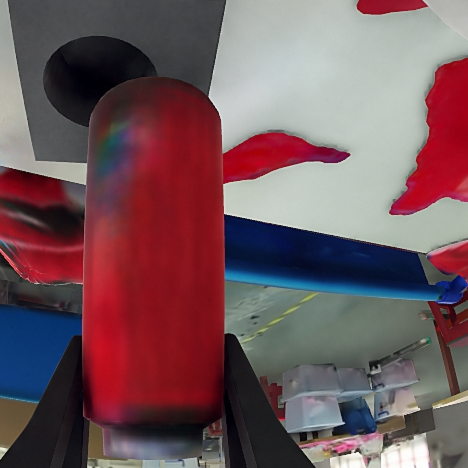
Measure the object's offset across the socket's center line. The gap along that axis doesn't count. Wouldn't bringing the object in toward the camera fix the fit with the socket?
No
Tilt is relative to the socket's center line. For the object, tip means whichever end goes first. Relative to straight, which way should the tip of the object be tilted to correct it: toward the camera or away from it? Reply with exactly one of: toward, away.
away
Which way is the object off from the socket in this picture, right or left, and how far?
Right, 23 mm
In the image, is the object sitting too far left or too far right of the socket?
Right
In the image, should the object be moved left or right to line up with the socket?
Left
